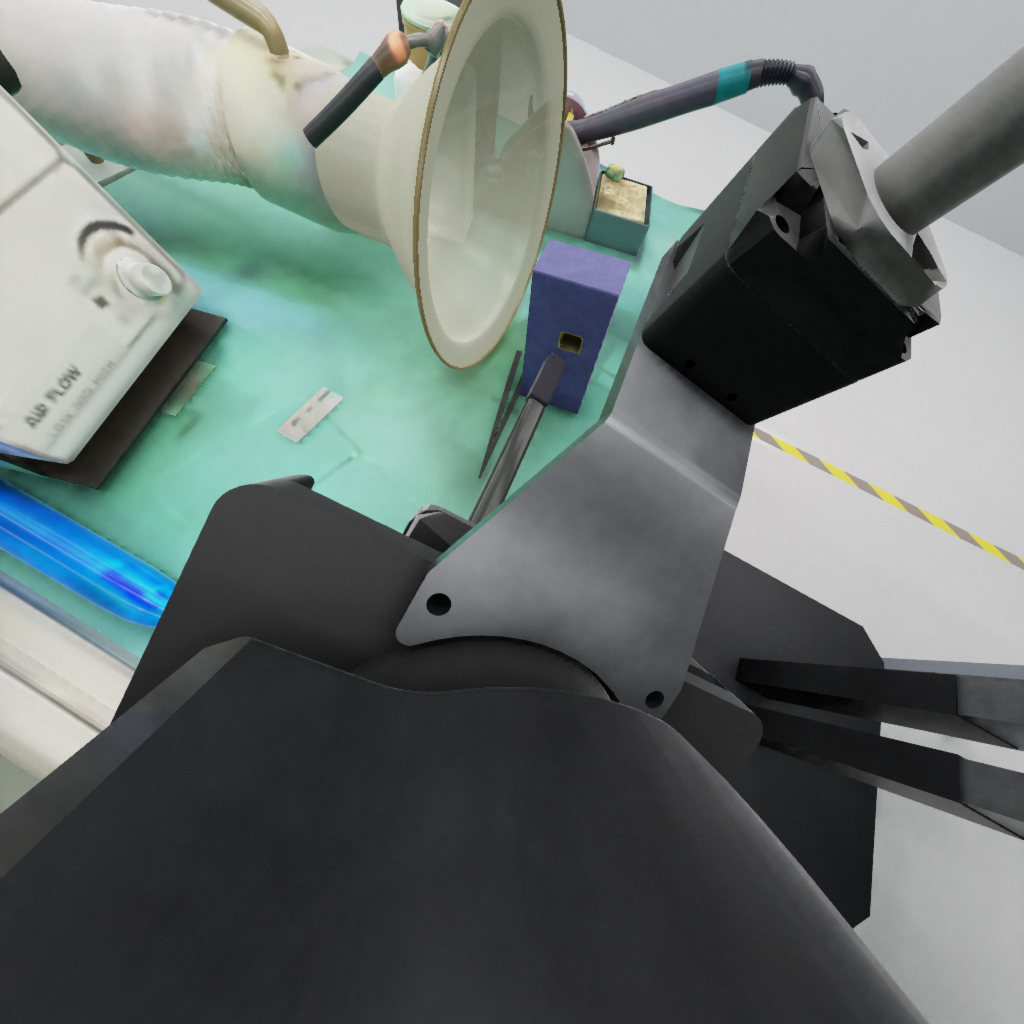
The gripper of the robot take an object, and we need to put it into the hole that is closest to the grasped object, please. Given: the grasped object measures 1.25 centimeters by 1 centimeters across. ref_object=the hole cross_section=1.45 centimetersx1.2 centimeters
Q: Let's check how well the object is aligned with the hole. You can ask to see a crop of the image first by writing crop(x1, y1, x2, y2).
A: crop(470, 290, 620, 440)
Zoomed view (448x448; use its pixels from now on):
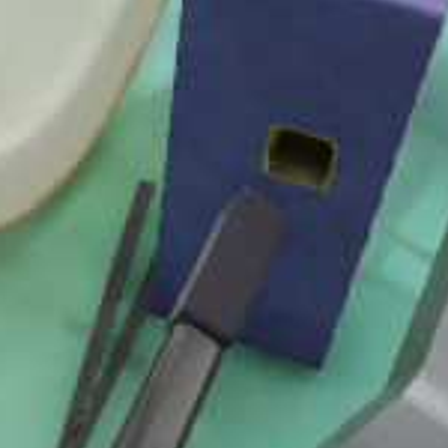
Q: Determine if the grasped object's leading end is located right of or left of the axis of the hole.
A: Left
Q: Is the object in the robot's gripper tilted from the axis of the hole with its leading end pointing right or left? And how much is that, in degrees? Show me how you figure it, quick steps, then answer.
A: Leading end at [257, 212]
50 mm back along its center line: [176, 386]
If it were straight, that would be at [179, 389]
The difference has a component of 4.3 px left
At about 5.16 px/mm, that's 4.3 / 5.16 = 0.8 mm
Its rear end leans asin(0.8 / 50) = 1° that way, so its leading end points right
=> Right, 1 deg
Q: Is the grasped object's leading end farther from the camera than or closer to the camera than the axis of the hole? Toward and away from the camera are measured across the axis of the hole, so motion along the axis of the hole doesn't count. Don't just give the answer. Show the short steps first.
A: Leading end at [257, 212], hole at [299, 157]
Gap along the axis ≈ 24.3 mm
Pushed straight in, it lands at [290, 137]
Its miss has a component of 15.0 px closer to the camera
Scale that way ≈ 3.91 px/mm
Offset = 15.0 / 3.91 = 3.8 mm
=> Closer
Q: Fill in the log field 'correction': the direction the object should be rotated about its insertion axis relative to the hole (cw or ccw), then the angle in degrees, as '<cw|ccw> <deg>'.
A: ccw 23
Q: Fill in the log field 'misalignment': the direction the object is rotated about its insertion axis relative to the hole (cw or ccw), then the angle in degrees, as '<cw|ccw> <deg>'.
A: cw 23
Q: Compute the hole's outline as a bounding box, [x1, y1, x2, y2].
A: [264, 124, 336, 188]
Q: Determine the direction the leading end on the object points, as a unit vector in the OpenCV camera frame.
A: [0.37, -0.85, 0.38]
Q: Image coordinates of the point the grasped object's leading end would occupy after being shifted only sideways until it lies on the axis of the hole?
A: [267, 232]
